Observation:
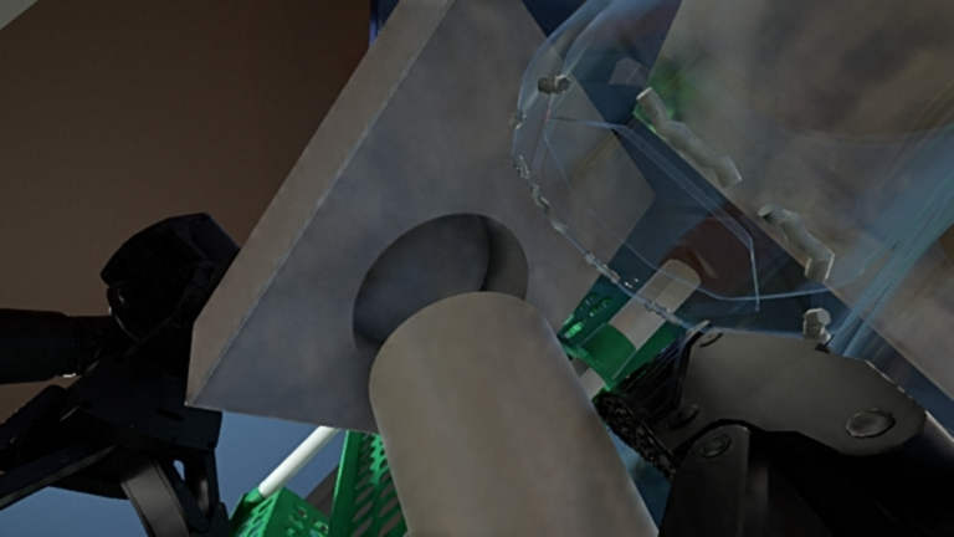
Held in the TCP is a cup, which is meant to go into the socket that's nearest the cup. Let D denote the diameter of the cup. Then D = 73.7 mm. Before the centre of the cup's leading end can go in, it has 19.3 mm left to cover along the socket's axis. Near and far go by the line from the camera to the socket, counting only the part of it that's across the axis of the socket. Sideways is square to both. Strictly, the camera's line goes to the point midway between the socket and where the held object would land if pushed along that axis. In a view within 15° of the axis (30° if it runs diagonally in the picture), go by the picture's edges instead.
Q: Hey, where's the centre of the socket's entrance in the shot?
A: (450, 305)
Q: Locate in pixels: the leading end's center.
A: (468, 375)
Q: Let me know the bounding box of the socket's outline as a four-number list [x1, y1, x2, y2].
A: [352, 213, 528, 385]
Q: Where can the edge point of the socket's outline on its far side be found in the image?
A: (489, 355)
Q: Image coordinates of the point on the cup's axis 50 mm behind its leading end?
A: (518, 495)
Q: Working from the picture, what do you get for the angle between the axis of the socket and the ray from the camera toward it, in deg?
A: 41 degrees
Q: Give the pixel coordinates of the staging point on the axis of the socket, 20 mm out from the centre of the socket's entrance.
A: (474, 332)
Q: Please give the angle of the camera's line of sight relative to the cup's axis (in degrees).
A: 45 degrees
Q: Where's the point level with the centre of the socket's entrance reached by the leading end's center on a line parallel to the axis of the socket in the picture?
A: (446, 346)
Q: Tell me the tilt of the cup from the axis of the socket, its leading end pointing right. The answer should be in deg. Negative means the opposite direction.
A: 10
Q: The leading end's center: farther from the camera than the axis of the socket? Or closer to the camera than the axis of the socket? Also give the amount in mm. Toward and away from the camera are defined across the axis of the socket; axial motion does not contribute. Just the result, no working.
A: farther, 16 mm
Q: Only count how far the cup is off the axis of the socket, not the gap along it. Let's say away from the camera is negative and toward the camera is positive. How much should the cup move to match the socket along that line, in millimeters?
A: +16 mm
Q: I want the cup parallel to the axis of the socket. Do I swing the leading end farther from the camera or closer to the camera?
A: closer
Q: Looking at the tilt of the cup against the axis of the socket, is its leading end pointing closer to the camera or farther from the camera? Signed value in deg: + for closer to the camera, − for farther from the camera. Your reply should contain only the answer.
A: -7
